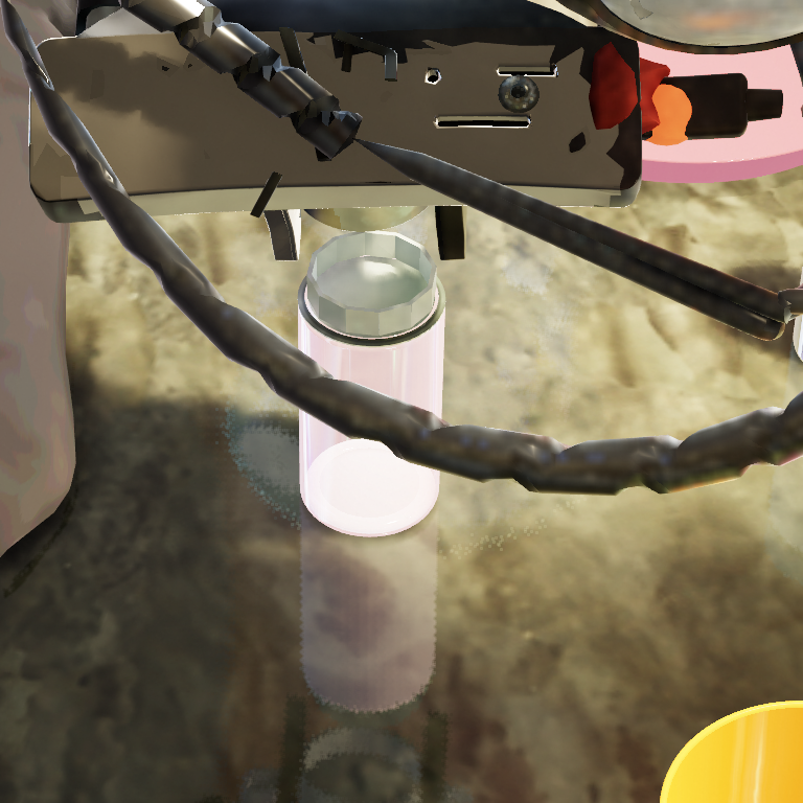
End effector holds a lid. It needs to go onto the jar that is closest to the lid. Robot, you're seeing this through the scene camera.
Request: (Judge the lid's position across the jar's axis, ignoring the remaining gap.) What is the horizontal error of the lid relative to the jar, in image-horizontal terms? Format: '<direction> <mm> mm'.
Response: left 1.4 mm
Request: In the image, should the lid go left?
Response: No
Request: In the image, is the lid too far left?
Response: Yes
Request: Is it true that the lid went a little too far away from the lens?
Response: No
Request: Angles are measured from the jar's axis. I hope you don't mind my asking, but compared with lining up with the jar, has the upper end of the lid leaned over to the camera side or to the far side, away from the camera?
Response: Camera side
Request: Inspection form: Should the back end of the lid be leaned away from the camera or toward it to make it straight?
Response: The back end should be leaned 10° away from the camera.
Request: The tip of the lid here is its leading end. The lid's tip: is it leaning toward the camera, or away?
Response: away
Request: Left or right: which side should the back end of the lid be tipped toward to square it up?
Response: Right
